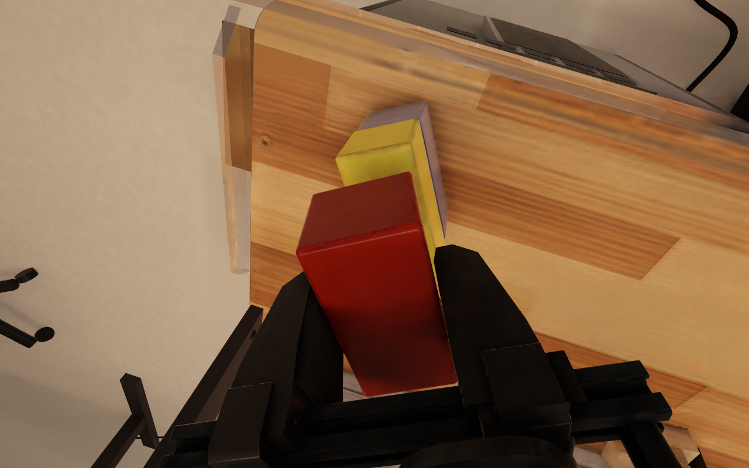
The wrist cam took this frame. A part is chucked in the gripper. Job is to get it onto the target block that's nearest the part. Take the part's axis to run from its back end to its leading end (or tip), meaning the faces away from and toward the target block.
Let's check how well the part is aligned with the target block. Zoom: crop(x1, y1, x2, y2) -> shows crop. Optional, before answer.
crop(170, 60, 500, 390)
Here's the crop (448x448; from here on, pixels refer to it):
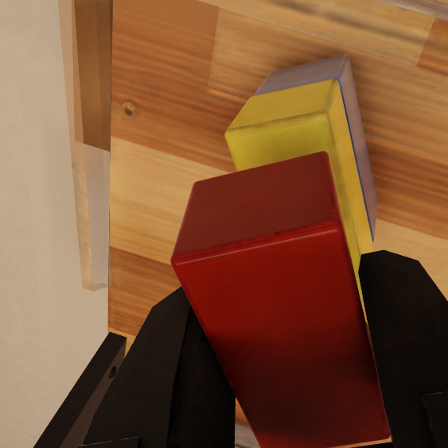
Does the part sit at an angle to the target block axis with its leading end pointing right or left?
left
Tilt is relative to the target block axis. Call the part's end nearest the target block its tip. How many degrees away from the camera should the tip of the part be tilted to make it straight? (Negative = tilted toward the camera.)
-3°
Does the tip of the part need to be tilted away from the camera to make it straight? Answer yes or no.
no
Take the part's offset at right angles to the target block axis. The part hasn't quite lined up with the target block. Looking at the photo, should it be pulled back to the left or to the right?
It should be pulled back to the left.
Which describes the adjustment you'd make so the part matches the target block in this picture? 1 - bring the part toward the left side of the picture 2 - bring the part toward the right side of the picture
1
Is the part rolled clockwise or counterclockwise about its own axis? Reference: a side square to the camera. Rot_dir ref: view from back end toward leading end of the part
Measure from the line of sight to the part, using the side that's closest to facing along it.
counterclockwise
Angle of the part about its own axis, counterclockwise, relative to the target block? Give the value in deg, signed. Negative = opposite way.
-1
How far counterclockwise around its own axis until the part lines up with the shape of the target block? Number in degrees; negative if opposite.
1
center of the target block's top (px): (301, 222)
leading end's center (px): (292, 272)
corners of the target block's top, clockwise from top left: (220, 132), (327, 111), (370, 298), (281, 305)
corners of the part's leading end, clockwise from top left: (191, 180), (327, 147), (372, 345), (266, 364)
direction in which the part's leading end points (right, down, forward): [0.00, -0.56, 0.83]
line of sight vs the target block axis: 34°
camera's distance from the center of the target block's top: 14.0 cm
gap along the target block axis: 22.7 mm
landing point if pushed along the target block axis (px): (306, 222)
